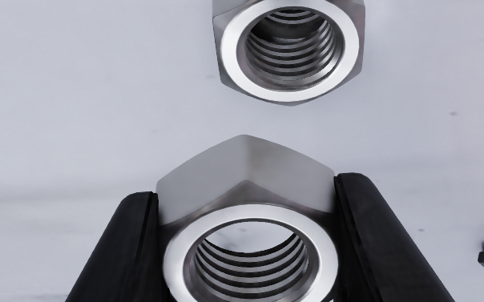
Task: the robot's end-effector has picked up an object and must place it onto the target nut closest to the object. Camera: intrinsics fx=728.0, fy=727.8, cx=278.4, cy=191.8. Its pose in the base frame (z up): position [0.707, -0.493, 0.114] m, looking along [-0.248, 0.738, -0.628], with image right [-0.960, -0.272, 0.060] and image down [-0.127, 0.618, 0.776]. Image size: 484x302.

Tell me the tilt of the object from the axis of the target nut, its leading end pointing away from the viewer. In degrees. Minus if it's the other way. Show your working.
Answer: Leading end at [248, 208]
10 mm back along its center line: [251, 259]
If it were straight, that would be at [250, 270]
The difference has a component of 9.3 px toward the viewer
At about 4.33 px/mm, that's 9.3 / 4.33 = 2.1 mm
Its tail end leans asin(2.1 / 10) = 12° that way, so its leading end points away from the viewer
Answer: 12
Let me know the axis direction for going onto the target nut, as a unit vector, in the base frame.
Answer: [0.00, 0.00, -1.00]
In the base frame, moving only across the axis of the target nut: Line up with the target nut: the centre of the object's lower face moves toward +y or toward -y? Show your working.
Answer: Move to the right ≈ 7.8 mm, along [-0.95, -0.31, 0.00]
Move away from the viewer ≈ -3.8 mm, along [-0.31, 0.95, 0.00]
y: 7.8 × -0.31 + -3.8 × 0.95 = -6.0 mm
Answer: -y
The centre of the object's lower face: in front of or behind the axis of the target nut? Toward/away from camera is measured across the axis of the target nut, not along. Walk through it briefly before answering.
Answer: Leading end at [248, 208], target nut at [289, 51]
Gap along the axis ≈ 27.6 mm
Pushed straight on, it lands at [242, 73]
Its miss has a component of 18.5 px away from the viewer
Scale that way ≈ 4.81 px/mm
Offset = 18.5 / 4.81 = 3.8 mm
Answer: behind
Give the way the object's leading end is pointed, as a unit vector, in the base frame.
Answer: [-0.04, 0.21, -0.98]
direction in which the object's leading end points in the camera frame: [-0.07, -0.62, 0.78]
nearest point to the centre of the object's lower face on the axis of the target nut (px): [304, 187]
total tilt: 12°
